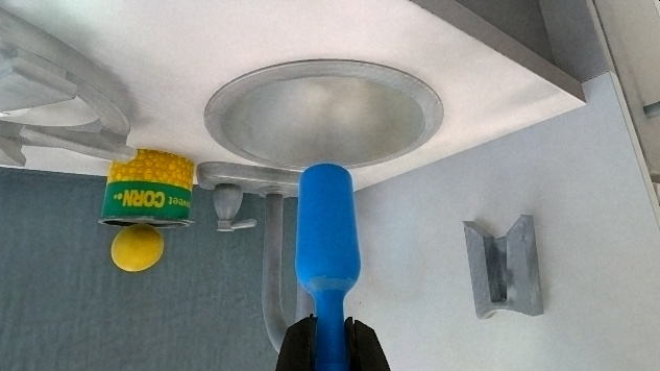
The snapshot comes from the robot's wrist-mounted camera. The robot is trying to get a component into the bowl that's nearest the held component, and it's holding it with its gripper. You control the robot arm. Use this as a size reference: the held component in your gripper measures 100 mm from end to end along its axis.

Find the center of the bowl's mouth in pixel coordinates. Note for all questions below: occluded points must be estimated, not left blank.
[324, 138]
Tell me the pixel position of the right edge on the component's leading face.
[351, 177]
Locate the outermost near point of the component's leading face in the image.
[325, 161]
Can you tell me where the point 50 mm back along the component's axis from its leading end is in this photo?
[328, 258]
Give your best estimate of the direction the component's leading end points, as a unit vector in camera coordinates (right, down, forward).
[-0.03, -0.81, 0.58]
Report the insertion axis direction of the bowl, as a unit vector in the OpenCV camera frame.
[-0.02, -0.97, 0.24]
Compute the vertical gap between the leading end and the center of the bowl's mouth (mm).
39 mm
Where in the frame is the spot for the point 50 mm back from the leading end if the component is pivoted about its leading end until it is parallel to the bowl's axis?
[327, 264]
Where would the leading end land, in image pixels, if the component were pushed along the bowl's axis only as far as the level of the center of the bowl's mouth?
[324, 119]
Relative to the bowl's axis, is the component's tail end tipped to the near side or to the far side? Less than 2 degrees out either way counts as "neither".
Near side
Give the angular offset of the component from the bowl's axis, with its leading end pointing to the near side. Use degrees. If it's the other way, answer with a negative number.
-22
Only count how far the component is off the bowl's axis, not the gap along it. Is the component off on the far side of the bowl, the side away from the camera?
No
